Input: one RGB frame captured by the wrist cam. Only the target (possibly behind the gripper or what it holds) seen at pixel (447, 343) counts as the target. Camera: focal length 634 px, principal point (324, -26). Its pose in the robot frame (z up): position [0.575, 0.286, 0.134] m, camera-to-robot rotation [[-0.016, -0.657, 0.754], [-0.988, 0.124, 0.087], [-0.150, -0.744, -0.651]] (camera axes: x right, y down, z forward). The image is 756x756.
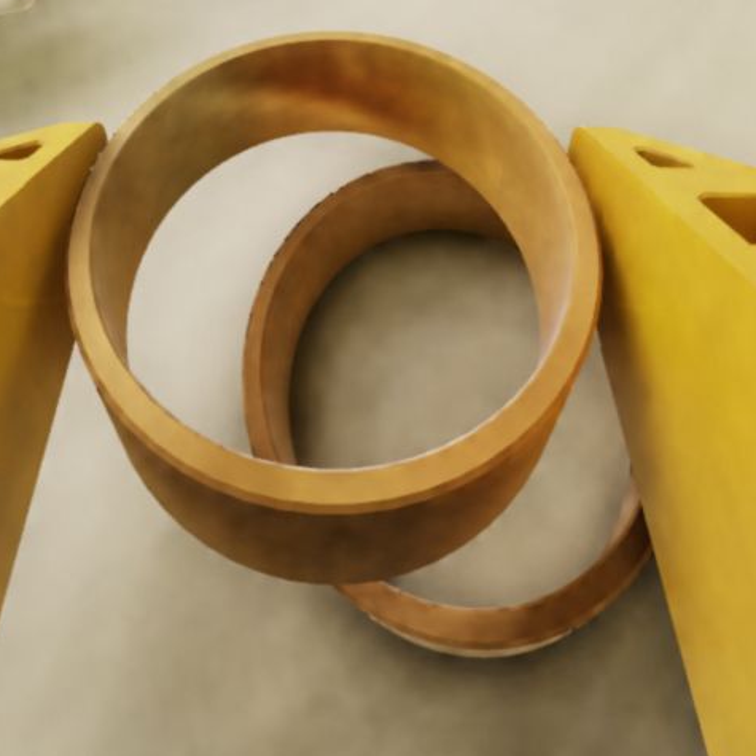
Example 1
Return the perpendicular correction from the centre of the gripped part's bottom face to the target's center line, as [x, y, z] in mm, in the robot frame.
[-5.6, -16.5, 0.0]
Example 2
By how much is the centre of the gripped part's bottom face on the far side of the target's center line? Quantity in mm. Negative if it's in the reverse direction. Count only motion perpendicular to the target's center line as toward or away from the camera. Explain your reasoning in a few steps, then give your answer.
Lower end at (332, 286), target at (447, 343)
Gap along the axis ≈ 10.5 mm
Pushed straight on, it lands at (341, 313)
Its miss has a component of 51.6 px away from the camera
Scale that way ≈ 6.71 px/mm
Offset = 51.6 / 6.71 = 7.7 mm
=> 7.7
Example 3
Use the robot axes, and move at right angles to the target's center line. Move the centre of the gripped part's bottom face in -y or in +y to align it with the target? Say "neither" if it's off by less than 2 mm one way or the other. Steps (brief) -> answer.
Move right ≈ 15.7 mm, along [0.13, -0.99, 0.00]
Move away from the camera ≈ -7.7 mm, along [0.99, 0.13, 0.00]
y: 15.7 × -0.99 + -7.7 × 0.13 = -16.5 mm
=> -y
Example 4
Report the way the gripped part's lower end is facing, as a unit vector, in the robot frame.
[-0.12, 0.14, -0.98]
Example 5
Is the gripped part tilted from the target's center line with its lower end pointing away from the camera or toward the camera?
Toward
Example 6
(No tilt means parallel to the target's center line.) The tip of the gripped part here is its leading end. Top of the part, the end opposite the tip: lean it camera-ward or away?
Camera-ward
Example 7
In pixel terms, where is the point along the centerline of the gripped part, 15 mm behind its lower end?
(332, 228)
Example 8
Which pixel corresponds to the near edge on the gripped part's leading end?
(379, 582)
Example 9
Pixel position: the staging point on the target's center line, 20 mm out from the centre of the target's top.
(443, 289)
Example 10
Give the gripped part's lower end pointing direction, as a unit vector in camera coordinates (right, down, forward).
[0.01, 0.83, 0.56]
